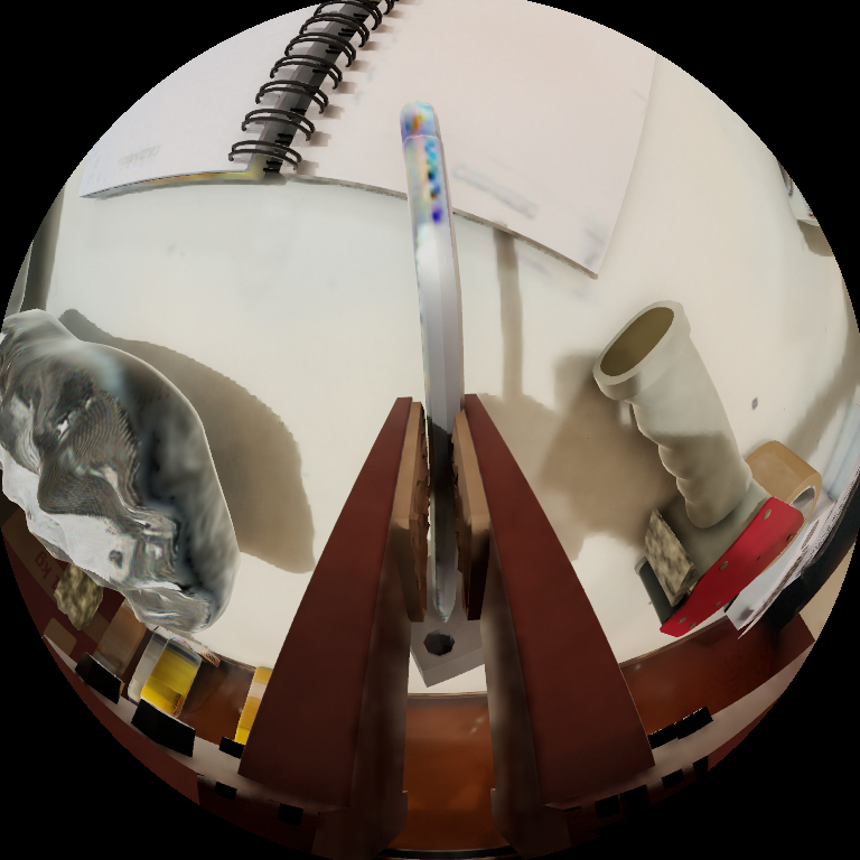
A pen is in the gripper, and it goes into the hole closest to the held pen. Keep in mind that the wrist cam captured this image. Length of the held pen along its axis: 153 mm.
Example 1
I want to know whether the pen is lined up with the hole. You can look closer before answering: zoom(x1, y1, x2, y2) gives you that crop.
zoom(410, 580, 530, 700)
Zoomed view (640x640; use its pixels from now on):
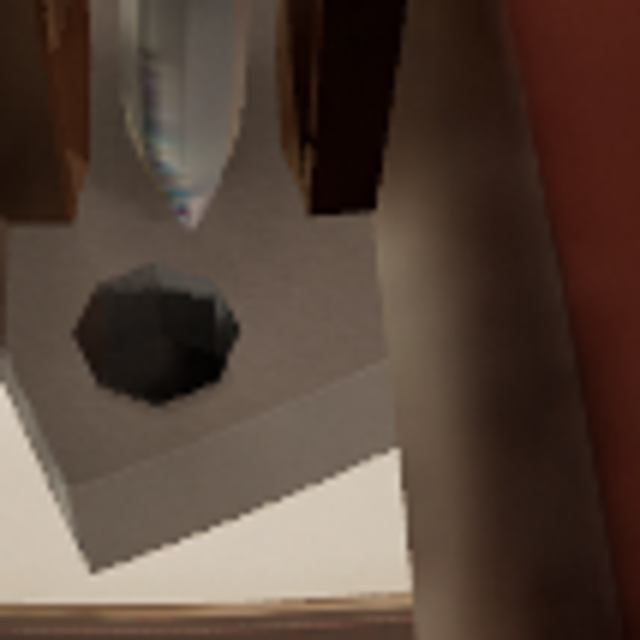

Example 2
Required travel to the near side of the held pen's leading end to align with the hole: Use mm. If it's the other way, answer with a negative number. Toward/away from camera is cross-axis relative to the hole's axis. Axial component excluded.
+8.6

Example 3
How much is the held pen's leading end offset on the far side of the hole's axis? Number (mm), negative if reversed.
+8.6

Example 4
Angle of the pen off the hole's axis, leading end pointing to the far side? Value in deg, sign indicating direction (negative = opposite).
0

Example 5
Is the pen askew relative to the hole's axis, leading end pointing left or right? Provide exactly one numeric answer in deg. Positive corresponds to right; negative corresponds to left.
0

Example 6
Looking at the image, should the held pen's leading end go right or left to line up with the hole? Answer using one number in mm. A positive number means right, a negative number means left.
-2.8

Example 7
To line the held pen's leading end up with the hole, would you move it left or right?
left

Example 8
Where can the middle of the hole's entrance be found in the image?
x=157, y=332

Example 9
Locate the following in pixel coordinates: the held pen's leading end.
x=189, y=223

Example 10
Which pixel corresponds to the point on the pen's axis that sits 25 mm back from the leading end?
x=182, y=42

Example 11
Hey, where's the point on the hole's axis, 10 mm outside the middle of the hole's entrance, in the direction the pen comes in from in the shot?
x=151, y=276

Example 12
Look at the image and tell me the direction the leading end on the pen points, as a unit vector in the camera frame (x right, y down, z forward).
[0.05, 0.90, 0.44]

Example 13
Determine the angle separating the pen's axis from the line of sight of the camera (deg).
28°

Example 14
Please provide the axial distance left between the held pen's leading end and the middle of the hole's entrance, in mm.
1.0 mm

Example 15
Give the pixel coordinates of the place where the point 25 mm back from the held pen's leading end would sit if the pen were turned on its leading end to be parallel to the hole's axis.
x=180, y=45

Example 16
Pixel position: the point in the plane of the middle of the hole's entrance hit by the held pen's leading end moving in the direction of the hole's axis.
x=189, y=228
